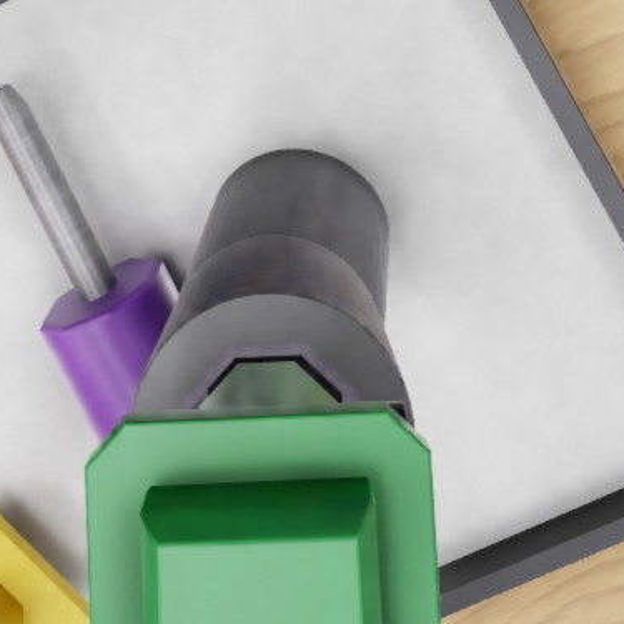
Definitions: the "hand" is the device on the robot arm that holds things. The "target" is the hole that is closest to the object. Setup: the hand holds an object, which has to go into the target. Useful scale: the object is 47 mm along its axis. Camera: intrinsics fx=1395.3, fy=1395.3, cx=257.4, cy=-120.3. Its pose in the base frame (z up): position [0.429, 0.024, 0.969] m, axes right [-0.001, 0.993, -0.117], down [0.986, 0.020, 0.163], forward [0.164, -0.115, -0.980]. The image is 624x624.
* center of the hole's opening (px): (271, 439)
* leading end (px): (269, 432)
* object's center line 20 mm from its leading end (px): (266, 503)
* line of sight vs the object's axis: 15°
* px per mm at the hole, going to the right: 9.9
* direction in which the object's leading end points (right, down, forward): [0.02, 0.11, 0.99]
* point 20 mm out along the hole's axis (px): (269, 500)
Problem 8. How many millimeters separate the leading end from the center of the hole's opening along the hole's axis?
Hard to tell when looking along the axis: roughly 8 to 24 mm. A look from the side would help.
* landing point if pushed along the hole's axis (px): (270, 405)
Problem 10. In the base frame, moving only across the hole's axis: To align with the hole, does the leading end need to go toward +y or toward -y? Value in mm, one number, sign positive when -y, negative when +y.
-0.2
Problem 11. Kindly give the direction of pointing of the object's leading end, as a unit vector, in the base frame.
[0.27, -0.10, -0.96]
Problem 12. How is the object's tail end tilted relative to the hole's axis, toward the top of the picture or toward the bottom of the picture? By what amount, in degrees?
down, 1°
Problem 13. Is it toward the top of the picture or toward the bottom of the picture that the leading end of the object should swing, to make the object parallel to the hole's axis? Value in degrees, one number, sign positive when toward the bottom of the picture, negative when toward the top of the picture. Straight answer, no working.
1
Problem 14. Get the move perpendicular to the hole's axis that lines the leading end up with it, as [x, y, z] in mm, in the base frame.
[3.1, 0.2, 0.9]
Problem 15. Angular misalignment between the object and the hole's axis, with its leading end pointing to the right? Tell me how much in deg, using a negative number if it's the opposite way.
0
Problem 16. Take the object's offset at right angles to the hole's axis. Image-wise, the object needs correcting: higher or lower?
Lower
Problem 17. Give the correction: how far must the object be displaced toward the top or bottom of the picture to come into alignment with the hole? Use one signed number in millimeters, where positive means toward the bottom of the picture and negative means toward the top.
+3.2 mm
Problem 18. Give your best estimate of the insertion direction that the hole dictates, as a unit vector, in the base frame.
[0.29, -0.09, -0.95]
